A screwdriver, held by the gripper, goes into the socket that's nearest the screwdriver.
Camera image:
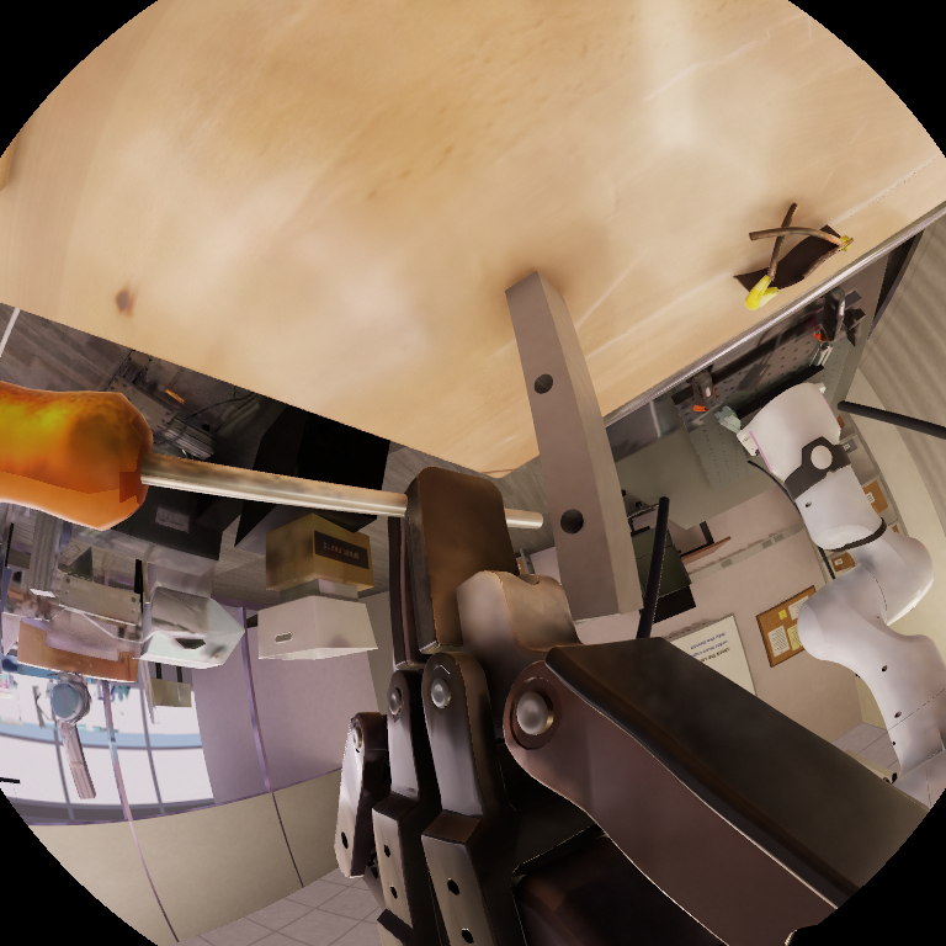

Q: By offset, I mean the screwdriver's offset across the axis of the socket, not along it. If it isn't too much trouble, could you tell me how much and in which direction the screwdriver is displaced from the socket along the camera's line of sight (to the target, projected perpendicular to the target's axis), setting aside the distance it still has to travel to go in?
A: 1.8 mm toward the camera

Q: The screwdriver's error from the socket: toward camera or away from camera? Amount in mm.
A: Toward camera, 1.8 mm.

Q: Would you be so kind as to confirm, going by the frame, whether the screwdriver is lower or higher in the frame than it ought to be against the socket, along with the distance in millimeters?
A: Lower, 2.0 mm

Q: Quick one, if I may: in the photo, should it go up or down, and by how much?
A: Up, 2.0 mm

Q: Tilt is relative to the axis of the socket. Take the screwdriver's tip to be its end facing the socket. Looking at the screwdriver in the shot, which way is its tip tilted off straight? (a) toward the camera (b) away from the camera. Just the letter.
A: a

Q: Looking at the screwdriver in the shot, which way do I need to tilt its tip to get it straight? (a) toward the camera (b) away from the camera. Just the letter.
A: b
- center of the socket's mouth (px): [571, 521]
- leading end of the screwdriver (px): [538, 520]
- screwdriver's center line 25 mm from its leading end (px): [461, 513]
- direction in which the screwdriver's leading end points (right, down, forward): [0.81, 0.15, 0.57]
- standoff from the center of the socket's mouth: 22.3 mm
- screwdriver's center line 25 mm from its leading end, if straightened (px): [477, 507]
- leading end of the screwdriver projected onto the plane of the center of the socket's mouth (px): [575, 528]
